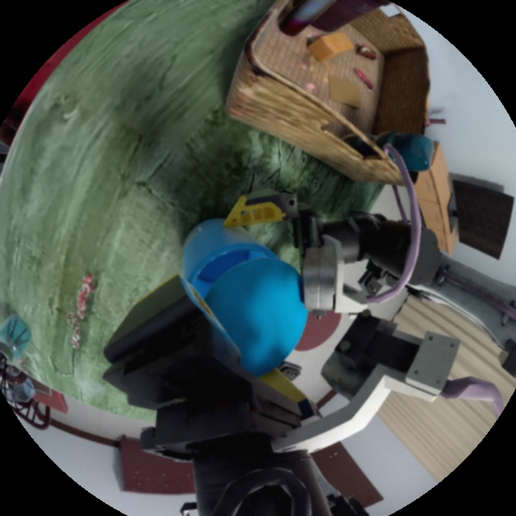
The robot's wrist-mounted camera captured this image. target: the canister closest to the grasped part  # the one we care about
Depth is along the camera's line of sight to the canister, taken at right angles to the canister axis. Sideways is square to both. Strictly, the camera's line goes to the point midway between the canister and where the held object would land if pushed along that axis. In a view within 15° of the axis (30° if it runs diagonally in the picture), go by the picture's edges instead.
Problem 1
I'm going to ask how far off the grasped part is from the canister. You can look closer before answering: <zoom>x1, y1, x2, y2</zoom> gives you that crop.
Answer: <zoom>110, 190, 340, 420</zoom>
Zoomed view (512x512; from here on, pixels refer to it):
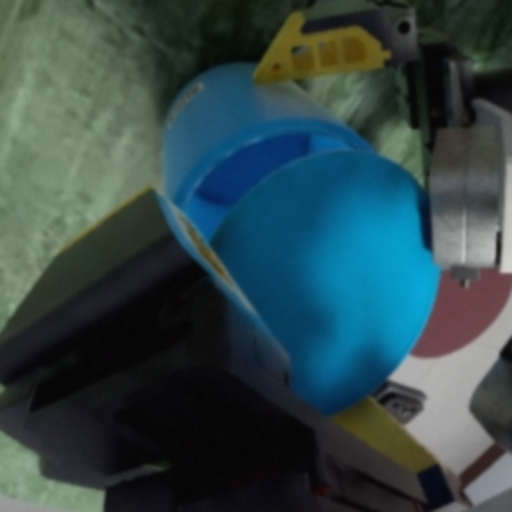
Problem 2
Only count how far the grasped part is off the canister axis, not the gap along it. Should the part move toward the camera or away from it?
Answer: toward
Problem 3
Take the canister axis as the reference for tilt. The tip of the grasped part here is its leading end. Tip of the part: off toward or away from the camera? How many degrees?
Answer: Away, 6°
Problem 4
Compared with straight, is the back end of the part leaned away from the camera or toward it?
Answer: Toward the camera
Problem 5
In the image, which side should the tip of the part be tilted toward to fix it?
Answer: Right
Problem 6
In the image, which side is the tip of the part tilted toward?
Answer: Left
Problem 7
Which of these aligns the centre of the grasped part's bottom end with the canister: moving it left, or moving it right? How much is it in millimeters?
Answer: 3.0 mm left
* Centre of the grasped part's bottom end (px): (332, 296)
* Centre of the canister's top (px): (289, 236)
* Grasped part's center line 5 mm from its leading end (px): (340, 302)
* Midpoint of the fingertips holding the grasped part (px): (264, 320)
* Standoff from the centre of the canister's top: 35.1 mm
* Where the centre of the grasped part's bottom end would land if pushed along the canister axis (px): (301, 242)
